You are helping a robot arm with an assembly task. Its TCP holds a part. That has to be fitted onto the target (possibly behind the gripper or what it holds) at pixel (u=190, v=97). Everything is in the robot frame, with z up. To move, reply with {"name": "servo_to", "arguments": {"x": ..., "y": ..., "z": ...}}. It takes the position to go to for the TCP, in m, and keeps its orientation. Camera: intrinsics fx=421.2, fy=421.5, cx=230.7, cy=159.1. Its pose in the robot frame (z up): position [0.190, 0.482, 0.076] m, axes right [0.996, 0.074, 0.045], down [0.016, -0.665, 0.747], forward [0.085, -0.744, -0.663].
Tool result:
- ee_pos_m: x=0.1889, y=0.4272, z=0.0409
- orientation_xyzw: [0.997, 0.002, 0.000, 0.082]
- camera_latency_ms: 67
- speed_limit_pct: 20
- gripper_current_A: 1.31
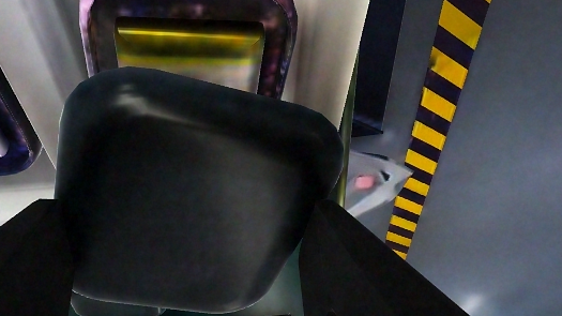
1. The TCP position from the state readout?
x=0.1889, y=0.4272, z=0.0409
